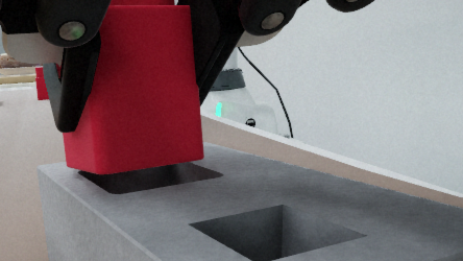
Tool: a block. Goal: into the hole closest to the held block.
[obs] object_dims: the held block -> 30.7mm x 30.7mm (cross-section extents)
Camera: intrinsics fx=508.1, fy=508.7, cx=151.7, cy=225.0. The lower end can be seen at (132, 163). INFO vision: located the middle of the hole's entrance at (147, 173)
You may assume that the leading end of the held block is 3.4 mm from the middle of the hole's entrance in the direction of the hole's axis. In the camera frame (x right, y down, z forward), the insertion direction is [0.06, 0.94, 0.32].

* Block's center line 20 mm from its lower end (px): (125, 89)
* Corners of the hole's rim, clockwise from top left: (74, 171), (172, 156), (228, 175), (113, 195)
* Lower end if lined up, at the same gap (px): (146, 161)
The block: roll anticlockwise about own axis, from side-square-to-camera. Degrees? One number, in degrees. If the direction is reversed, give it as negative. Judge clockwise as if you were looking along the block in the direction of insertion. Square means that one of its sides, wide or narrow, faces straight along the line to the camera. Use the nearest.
+23.3
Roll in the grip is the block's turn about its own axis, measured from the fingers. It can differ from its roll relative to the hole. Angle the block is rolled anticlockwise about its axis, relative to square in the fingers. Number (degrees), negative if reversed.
+5.9
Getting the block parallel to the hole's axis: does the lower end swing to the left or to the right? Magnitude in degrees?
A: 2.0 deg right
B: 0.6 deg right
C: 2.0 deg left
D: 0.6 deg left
C
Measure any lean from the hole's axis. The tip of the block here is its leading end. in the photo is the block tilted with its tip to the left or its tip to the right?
right
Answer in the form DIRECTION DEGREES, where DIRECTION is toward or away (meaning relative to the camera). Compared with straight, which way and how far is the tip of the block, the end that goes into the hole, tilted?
toward 5.4
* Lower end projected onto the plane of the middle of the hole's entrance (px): (133, 175)
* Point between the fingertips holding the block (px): (120, 97)
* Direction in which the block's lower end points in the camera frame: [0.09, 0.97, 0.23]
